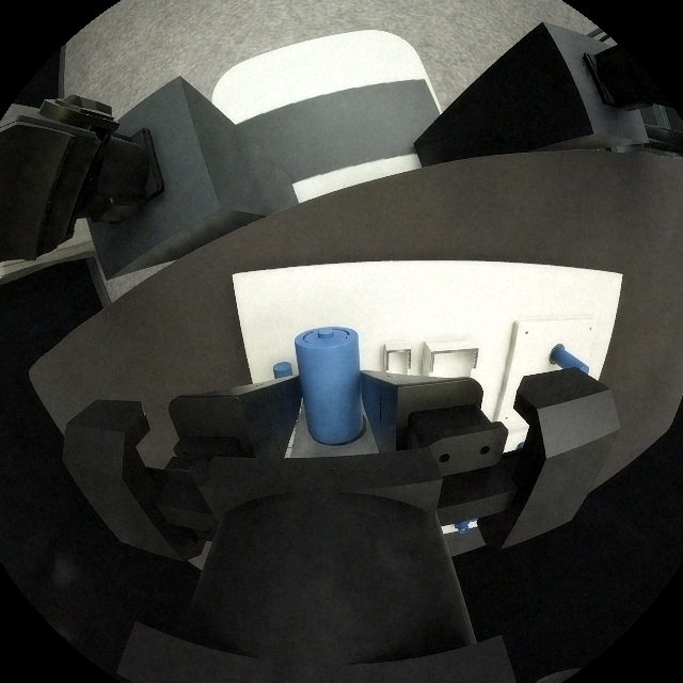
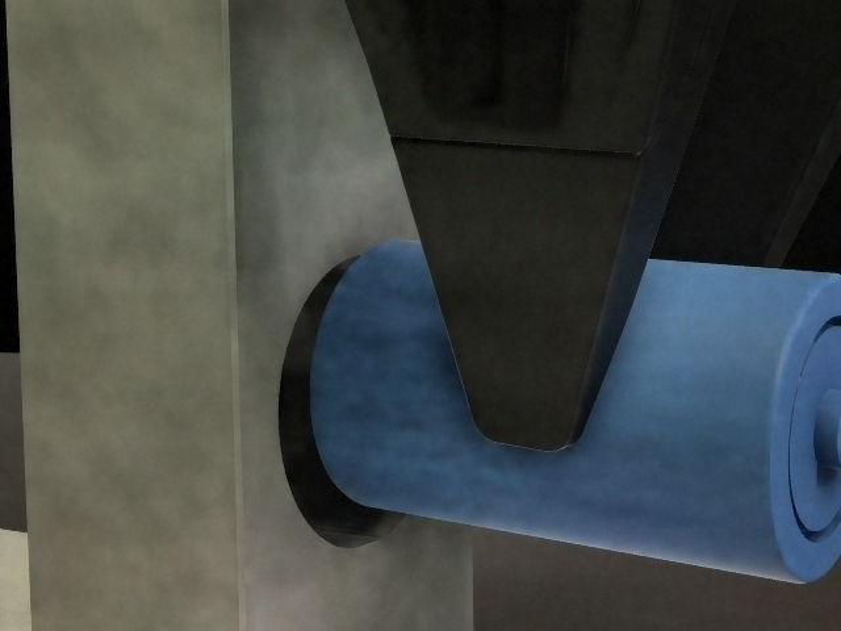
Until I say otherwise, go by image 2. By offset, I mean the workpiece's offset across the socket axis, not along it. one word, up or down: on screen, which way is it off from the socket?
up
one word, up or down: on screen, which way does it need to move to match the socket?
down
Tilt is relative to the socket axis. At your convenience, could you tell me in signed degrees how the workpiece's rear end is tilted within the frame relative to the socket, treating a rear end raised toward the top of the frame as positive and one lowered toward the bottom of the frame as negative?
-3°
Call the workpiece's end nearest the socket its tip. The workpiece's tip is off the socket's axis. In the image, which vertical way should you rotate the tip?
Down
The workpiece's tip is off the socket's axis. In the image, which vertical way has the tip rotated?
Up
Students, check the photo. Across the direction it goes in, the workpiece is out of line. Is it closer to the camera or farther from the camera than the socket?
Farther
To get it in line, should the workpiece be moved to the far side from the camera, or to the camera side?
To the camera side, 0.7 mm.
